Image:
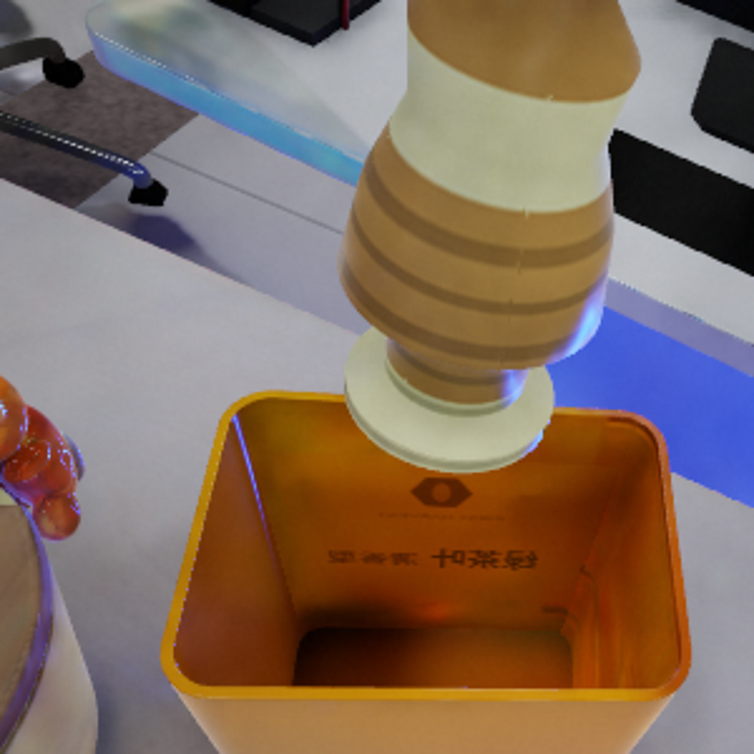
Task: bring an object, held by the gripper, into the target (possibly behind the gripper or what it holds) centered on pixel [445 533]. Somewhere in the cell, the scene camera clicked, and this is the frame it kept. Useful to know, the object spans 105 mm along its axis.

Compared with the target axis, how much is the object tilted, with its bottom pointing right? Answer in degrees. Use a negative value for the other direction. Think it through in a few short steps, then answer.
Bottom at [449, 393]
50 mm back along its center line: [523, 51]
If it were straight, that would be at [468, 70]
The difference has a component of 54.6 px right
At about 10.14 px/mm, that's 54.6 / 10.14 = 5.4 mm
Its top leans asin(5.4 / 50) = 6° that way, so its bottom points left
So: -6

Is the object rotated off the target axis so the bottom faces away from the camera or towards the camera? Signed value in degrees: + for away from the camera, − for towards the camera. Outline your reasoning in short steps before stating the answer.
Bottom at [449, 393]
50 mm back along its center line: [523, 51]
If it were straight, that would be at [468, 70]
The difference has a component of 31.3 px away from the camera
At about 5.55 px/mm, that's 31.3 / 5.55 = 5.6 mm
Its top leans asin(5.6 / 50) = 6° that way, so its bottom points towards the camera
So: -6

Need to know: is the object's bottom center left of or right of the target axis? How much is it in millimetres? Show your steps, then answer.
Bottom at [449, 393], target at [445, 533]
Gap along the axis ≈ 34.6 mm
Pushed straight in, it lands at [442, 513]
Its miss has a component of 4.2 px left
Scale that way ≈ 5.65 px/mm
Offset = 4.2 / 5.65 = 0.7 mm
So: left, 0.7 mm

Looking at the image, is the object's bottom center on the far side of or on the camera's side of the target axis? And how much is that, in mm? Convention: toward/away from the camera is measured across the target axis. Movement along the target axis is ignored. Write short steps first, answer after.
Bottom at [449, 393], target at [445, 533]
Gap along the axis ≈ 34.6 mm
Pushed straight in, it lands at [442, 513]
Its miss has a component of 19.5 px away from the camera
Scale that way ≈ 4.89 px/mm
Offset = 19.5 / 4.89 = 4.0 mm
So: far side, 4.0 mm

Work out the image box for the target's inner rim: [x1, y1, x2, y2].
[164, 395, 690, 691]

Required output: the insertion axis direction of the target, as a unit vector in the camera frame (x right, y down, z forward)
[-0.14, 0.57, 0.81]

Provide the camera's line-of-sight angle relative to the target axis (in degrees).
29°

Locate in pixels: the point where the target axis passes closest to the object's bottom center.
[453, 415]
